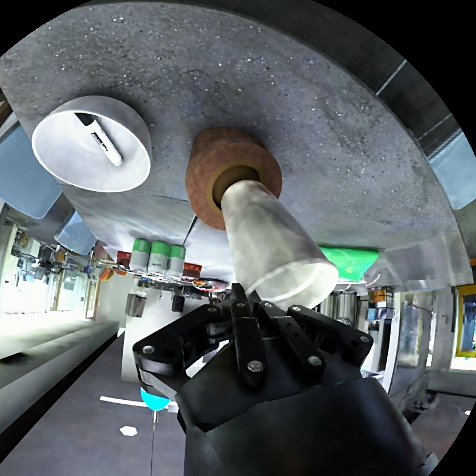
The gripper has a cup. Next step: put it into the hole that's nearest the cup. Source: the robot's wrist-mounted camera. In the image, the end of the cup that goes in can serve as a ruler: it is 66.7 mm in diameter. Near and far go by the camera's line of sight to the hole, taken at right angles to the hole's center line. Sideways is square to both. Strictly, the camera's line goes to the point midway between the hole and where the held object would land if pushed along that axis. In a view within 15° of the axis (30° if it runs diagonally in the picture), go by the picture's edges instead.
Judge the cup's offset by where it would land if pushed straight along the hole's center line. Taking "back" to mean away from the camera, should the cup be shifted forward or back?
forward

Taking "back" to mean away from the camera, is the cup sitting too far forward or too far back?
too far back

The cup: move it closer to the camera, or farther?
Closer

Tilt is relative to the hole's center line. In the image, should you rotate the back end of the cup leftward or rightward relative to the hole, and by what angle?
Rightward, 6°

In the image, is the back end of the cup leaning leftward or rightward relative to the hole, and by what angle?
Leftward, 6°

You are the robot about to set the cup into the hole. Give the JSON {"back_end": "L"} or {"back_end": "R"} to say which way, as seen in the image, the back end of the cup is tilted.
{"back_end": "L"}
